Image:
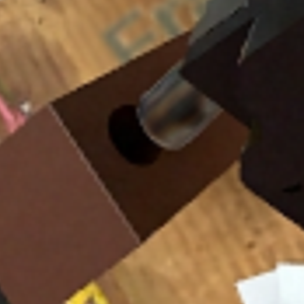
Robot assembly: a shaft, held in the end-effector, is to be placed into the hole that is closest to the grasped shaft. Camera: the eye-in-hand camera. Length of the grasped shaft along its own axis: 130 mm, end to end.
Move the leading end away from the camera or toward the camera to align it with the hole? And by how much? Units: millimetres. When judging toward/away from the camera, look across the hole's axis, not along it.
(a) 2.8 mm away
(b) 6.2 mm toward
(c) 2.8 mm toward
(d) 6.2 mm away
d

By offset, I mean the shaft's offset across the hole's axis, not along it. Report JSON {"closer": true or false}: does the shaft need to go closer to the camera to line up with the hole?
{"closer": false}
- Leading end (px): (158, 126)
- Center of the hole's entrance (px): (135, 134)
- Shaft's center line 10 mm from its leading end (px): (187, 98)
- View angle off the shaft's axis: 53 degrees
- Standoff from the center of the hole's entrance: 11.1 mm
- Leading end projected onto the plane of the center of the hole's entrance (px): (124, 152)
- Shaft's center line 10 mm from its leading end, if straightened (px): (189, 101)
